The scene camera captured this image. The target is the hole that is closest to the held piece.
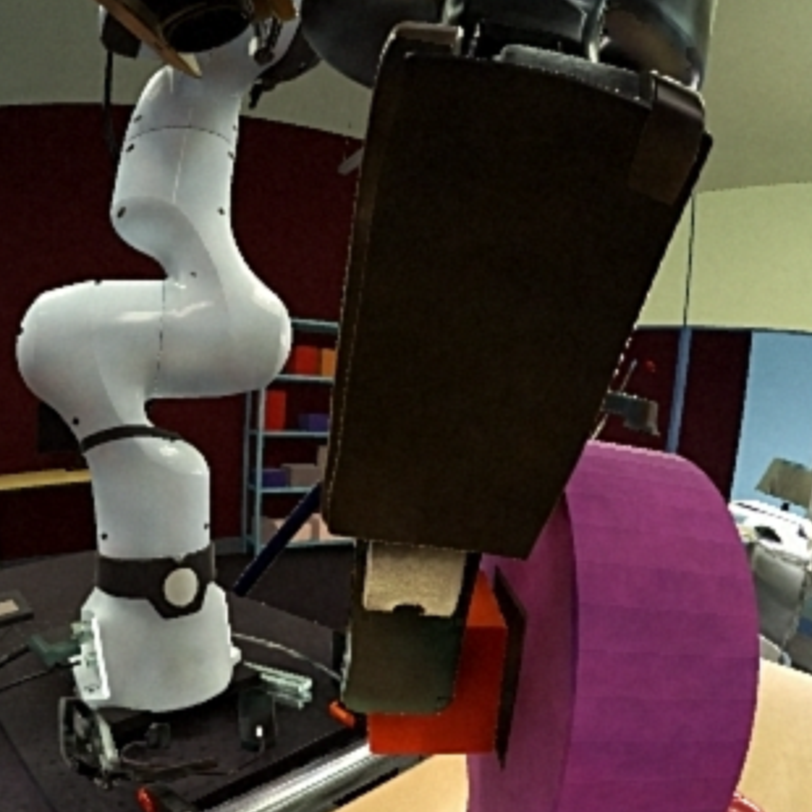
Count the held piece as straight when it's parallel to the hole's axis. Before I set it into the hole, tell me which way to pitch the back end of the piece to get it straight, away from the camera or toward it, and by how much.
Toward the camera by 2°

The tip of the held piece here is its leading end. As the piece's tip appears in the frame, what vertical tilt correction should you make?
Tip tilted down
